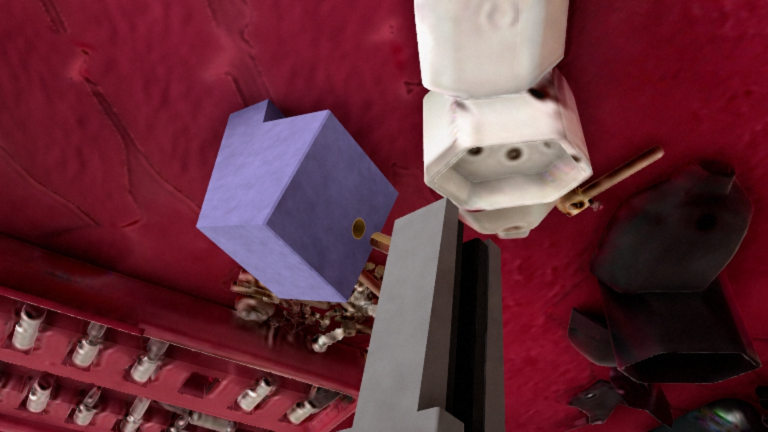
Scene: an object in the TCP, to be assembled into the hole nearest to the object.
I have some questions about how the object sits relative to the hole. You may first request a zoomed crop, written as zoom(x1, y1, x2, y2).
zoom(310, 190, 410, 290)
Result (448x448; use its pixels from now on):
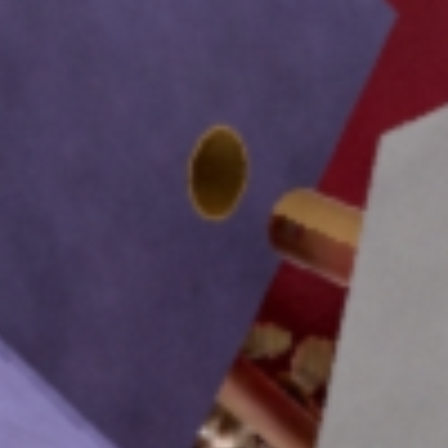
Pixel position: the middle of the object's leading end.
[286, 218]
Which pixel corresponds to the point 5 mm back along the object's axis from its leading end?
[342, 245]
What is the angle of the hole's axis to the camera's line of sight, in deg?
47
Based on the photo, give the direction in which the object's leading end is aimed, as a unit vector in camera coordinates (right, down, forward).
[-0.57, -0.24, 0.79]
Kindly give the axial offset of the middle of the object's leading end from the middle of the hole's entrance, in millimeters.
7
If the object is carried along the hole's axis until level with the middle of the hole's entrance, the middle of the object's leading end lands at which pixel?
[189, 220]
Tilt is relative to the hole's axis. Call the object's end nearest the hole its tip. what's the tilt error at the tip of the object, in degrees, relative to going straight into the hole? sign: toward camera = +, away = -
-13°
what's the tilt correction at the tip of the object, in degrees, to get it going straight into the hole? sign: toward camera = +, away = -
+13°
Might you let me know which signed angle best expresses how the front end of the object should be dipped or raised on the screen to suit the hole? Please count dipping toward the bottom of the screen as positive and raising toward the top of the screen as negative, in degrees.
+16°
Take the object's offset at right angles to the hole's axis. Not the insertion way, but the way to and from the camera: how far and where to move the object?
2 mm farther from the camera
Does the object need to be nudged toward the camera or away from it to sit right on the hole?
Away from it
